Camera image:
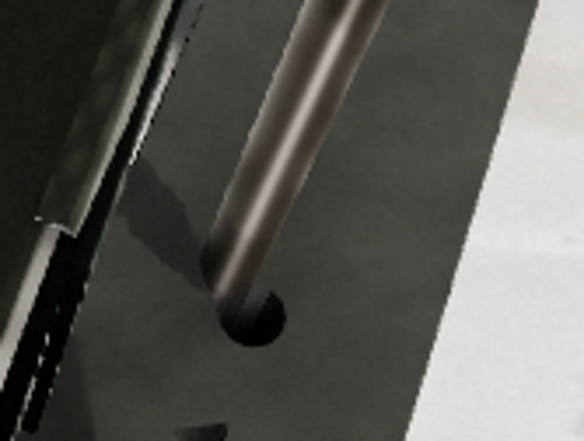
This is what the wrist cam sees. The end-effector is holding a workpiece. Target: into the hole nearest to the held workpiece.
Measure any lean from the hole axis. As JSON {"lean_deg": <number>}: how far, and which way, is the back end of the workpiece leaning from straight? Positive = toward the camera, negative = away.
{"lean_deg": 8}
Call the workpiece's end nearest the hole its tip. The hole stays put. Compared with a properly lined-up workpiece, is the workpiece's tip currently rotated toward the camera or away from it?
The tip is rotated 8° away from the camera.
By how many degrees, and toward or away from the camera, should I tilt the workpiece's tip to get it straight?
8 degrees, toward the camera.
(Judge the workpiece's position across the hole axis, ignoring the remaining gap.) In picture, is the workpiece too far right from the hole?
No
